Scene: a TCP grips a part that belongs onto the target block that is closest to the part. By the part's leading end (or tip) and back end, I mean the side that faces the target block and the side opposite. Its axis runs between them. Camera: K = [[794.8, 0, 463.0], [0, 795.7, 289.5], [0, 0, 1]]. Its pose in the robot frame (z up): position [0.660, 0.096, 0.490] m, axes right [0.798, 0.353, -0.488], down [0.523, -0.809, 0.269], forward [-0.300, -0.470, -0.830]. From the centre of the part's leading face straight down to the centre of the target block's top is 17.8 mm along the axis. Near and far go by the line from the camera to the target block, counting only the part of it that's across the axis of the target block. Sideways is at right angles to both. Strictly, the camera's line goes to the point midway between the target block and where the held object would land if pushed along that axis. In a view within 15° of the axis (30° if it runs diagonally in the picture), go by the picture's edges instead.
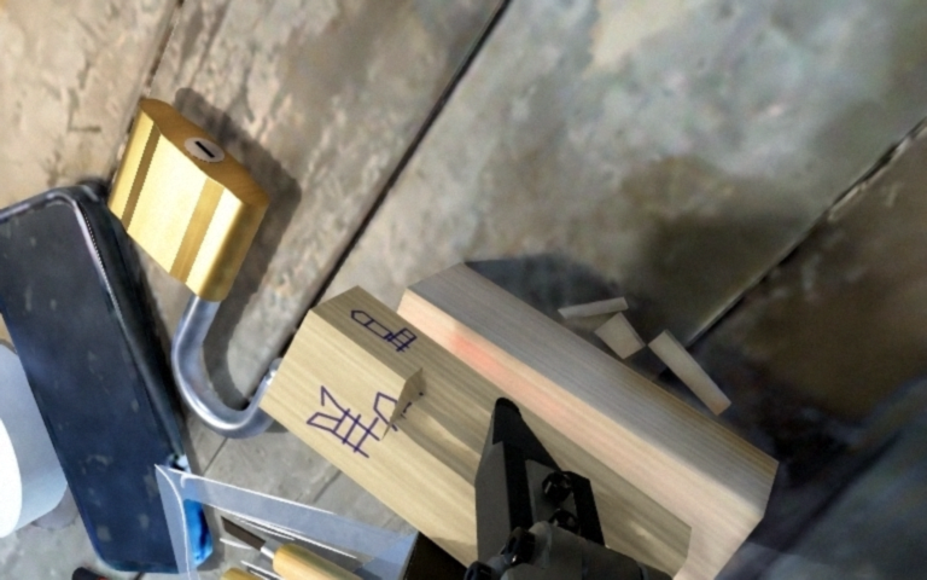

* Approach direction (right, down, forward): [0.49, -0.27, 0.83]
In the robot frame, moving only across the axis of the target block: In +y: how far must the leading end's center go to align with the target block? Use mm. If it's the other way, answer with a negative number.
-0.6
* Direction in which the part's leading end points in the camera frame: [0.34, -0.23, 0.91]
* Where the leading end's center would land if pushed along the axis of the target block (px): [518, 416]
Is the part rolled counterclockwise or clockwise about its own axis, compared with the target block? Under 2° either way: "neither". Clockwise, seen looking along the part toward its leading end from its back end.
Clockwise
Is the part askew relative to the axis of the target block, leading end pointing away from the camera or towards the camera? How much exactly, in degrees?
Away, 8.6°
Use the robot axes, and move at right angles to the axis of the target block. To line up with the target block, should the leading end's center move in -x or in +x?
+x
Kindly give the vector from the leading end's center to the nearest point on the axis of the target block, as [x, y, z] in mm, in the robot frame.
[9.3, -0.6, 0.0]
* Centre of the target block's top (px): [545, 438]
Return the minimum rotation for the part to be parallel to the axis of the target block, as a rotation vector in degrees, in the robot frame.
[7, -7, 0]
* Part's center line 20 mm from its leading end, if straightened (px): [447, 482]
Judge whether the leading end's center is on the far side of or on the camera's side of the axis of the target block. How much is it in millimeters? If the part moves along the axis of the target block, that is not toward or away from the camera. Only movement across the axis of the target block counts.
Far side, 1.6 mm
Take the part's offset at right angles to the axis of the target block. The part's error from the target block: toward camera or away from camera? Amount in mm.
Away from camera, 1.6 mm.
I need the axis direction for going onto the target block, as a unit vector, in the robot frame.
[0.00, 0.00, -1.00]
